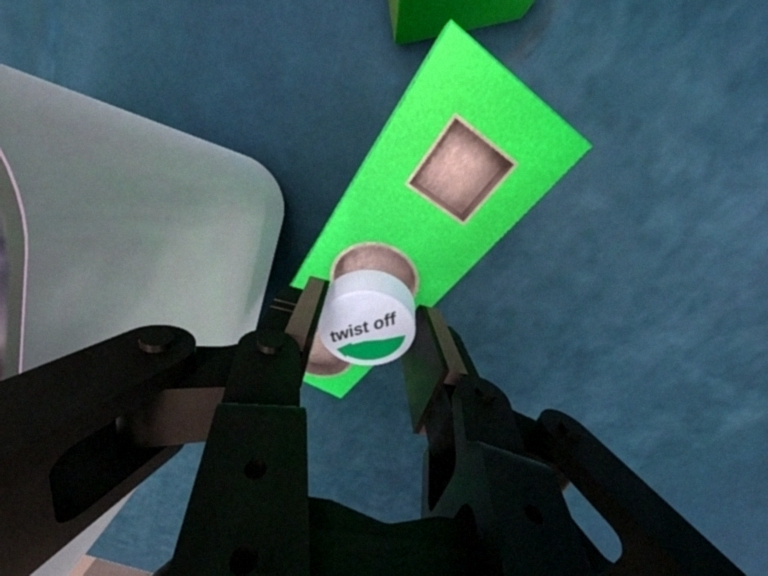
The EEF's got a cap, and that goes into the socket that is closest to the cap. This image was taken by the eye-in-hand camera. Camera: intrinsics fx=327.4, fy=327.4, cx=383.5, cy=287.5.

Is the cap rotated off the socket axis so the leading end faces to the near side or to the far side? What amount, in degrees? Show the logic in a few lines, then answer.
If it were straight, the cap would be seen about 40° from end-on
It's seen about 38° from end-on
Its back end leans 40 - 38 = 2° to the near side, so its leading end points to the far side
So: far side, 2°

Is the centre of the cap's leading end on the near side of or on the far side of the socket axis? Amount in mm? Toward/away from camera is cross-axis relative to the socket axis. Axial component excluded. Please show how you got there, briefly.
Leading end at (368, 309), socket at (374, 281)
Gap along the axis ≈ 22.6 mm
Pushed straight in, it lands at (375, 274)
Its miss has a component of 7.2 px to the near side
Scale that way ≈ 1.98 px/mm
Offset = 7.2 / 1.98 = 3.6 mm
So: near side, 3.6 mm

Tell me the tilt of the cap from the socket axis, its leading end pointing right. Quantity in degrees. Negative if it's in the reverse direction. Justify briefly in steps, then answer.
Leading end at (368, 309)
10 mm back along its center line: (367, 327)
If it were straight, that would be at (364, 328)
The difference has a component of 2.3 px right
At about 3.01 px/mm, that's 2.3 / 3.01 = 0.8 mm
Its back end leans asin(0.8 / 10) = 5° that way, so its leading end points left
So: -5
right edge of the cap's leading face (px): (413, 315)
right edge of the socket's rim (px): (414, 289)
